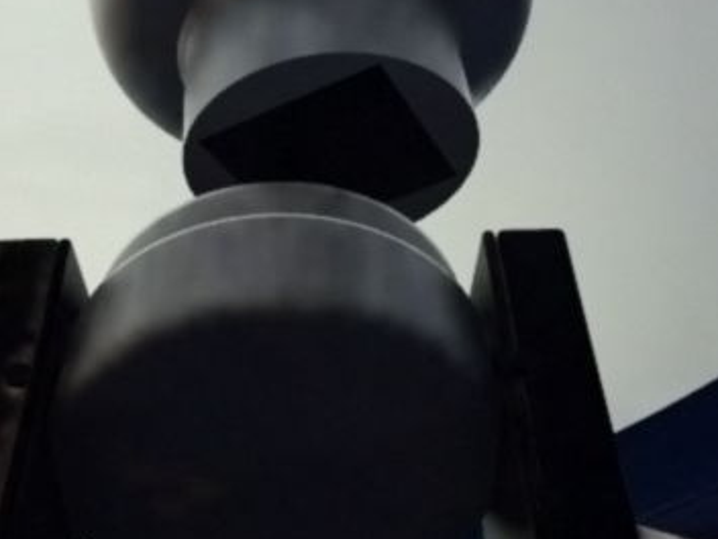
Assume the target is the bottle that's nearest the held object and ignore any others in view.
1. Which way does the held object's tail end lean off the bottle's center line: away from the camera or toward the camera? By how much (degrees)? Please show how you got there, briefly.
If it were straight, the held object would be seen about 60° from end-on
It's seen about 45° from end-on
Its tail end leans 60 - 45 = 15° toward the camera, so its leading end points away from the camera
=> Toward, 15°
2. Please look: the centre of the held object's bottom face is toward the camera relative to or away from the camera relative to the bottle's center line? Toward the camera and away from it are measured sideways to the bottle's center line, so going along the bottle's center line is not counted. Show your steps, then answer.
Leading end at (282,329), bottle at (333,160)
Gap along the axis ≈ 16.0 mm
Pushed straight on, it lands at (275,201)
Its miss has a component of 35.8 px away from the camera
Scale that way ≈ 5.7 px/mm
Offset = 35.8 / 5.7 = 6.3 mm
=> Away
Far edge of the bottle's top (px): (336,245)
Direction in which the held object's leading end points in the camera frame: [-0.06, -0.51, 0.86]
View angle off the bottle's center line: 50°
